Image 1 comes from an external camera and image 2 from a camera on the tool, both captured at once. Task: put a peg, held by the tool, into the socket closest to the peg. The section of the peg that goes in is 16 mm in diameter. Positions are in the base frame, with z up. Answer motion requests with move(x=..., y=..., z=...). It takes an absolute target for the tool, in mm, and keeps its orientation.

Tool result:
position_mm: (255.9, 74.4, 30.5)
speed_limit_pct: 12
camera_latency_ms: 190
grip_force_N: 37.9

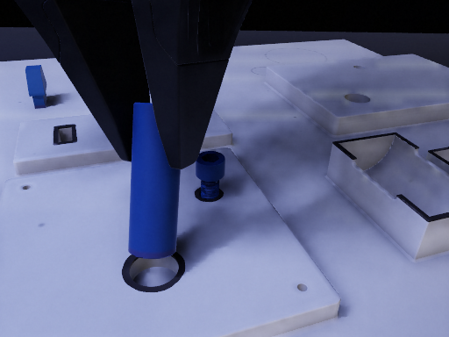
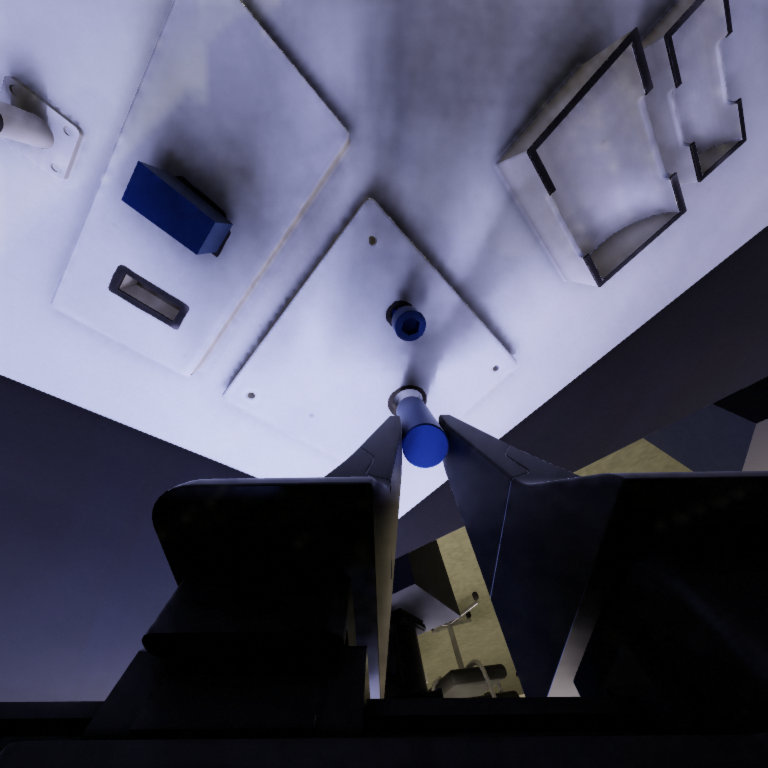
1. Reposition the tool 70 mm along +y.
move(x=255.9, y=144.4, z=30.5)
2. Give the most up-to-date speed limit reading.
12%
